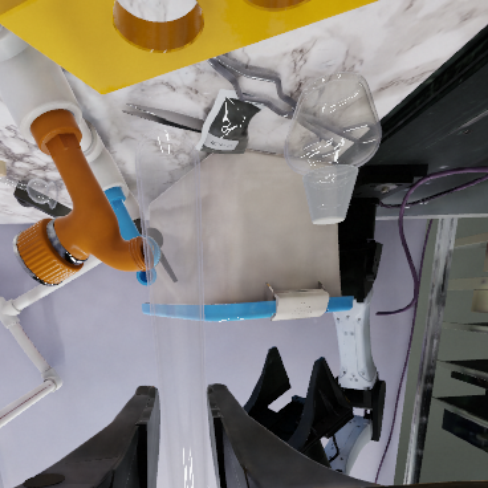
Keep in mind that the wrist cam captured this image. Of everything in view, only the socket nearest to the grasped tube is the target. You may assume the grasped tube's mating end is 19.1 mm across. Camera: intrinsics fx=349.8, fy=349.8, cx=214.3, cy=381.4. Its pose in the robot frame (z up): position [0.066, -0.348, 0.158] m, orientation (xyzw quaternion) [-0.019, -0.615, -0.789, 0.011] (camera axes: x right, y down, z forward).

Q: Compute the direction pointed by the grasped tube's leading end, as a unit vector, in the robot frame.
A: [-0.03, -0.25, -0.97]

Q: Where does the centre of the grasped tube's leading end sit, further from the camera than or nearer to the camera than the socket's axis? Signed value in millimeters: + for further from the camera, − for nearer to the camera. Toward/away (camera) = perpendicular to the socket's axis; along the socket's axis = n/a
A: 10.4

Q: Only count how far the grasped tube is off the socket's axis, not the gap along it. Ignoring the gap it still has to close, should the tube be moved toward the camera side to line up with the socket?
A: Yes

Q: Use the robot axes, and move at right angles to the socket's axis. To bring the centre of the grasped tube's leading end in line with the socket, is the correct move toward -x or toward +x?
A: -x

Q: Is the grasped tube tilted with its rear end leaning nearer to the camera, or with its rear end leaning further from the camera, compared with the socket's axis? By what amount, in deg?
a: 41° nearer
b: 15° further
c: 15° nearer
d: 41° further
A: b

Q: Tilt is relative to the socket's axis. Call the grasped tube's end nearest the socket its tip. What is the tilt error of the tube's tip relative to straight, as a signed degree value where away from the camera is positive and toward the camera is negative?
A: -15°

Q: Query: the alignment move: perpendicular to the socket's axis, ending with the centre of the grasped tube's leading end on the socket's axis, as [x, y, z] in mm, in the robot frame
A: [-1.2, -10.3, 0.0]
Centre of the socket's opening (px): (158, 22)
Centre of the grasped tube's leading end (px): (165, 125)
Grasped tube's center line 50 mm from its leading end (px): (176, 296)
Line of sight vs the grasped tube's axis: 82°
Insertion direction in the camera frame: [-0.04, -0.97, -0.24]
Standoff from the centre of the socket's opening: 18.3 mm
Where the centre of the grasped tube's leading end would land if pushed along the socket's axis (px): (160, 50)
